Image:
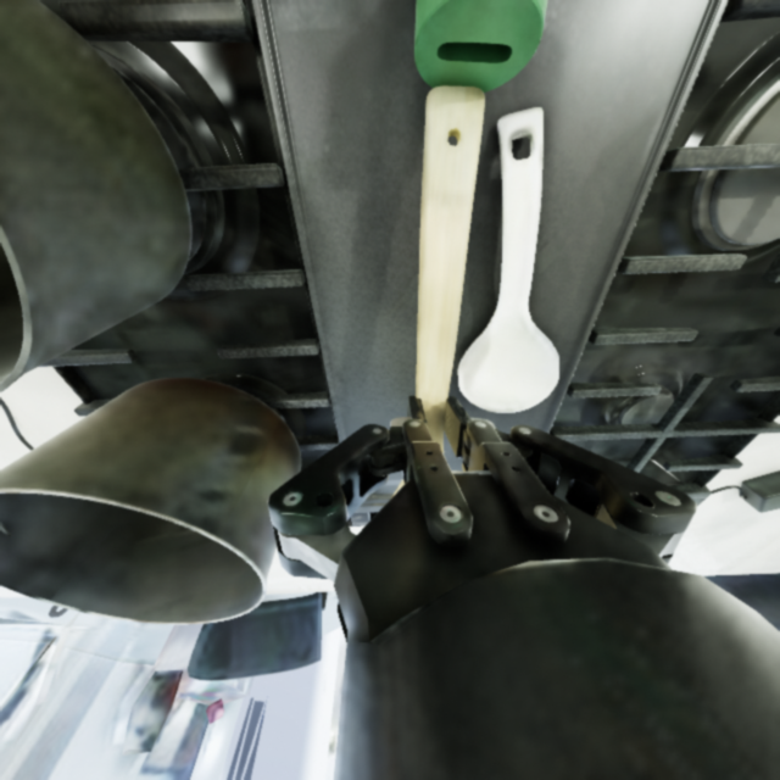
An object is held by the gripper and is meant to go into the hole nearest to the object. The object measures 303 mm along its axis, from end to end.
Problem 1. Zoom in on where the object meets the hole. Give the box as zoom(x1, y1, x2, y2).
zoom(310, 0, 720, 410)
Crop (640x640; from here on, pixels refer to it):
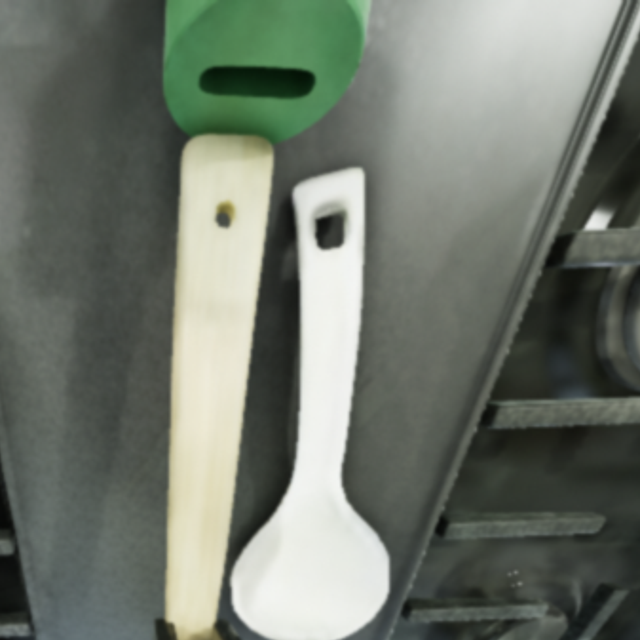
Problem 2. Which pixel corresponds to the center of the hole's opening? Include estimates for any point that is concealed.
(257,82)
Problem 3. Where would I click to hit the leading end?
(228,142)
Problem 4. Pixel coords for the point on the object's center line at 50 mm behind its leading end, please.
(214,344)
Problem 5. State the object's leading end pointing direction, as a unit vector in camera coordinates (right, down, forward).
[0.01, -0.95, -0.31]
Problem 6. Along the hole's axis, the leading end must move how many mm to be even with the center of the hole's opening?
1.8 mm
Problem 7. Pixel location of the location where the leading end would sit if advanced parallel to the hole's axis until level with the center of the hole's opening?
(229,133)
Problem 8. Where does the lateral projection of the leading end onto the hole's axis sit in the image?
(256,92)
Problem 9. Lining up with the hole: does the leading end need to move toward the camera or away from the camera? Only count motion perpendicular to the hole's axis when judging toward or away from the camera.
toward
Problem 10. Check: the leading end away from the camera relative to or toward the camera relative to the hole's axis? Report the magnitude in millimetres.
away, 15.6 mm
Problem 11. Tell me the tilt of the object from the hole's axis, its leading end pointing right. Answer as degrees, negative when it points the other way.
-1
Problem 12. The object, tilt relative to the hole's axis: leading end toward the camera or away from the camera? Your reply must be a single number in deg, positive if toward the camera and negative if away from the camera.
-1
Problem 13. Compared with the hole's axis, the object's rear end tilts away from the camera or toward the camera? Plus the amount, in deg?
toward, 1 deg
